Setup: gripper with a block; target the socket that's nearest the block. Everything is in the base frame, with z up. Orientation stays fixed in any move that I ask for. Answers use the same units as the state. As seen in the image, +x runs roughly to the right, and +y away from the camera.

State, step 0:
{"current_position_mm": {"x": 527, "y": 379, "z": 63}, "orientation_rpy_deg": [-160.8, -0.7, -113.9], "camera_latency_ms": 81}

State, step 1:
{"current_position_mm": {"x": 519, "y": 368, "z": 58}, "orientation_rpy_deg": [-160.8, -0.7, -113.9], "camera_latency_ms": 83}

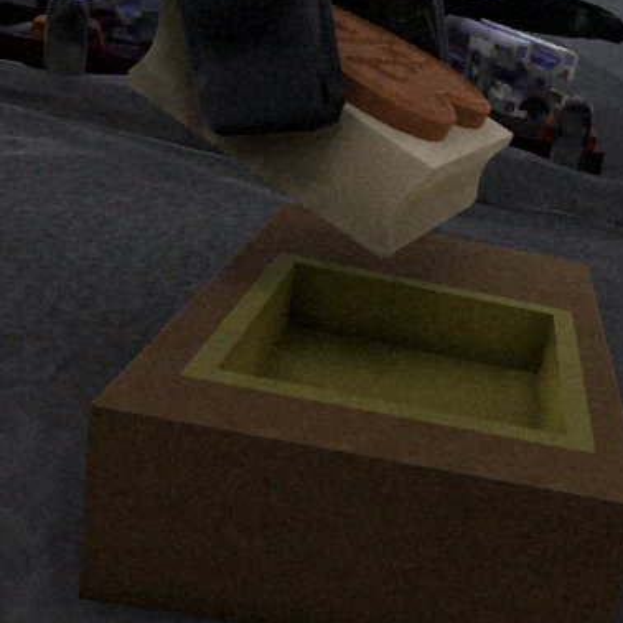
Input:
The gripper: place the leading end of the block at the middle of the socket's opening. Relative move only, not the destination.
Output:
{"x": 20, "y": -29, "z": -22}
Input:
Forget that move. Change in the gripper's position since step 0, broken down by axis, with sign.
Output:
{"x": -8, "y": -11, "z": -5}
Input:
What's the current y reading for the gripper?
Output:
368
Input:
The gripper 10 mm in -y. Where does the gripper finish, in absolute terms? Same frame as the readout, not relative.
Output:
{"x": 519, "y": 358, "z": 58}
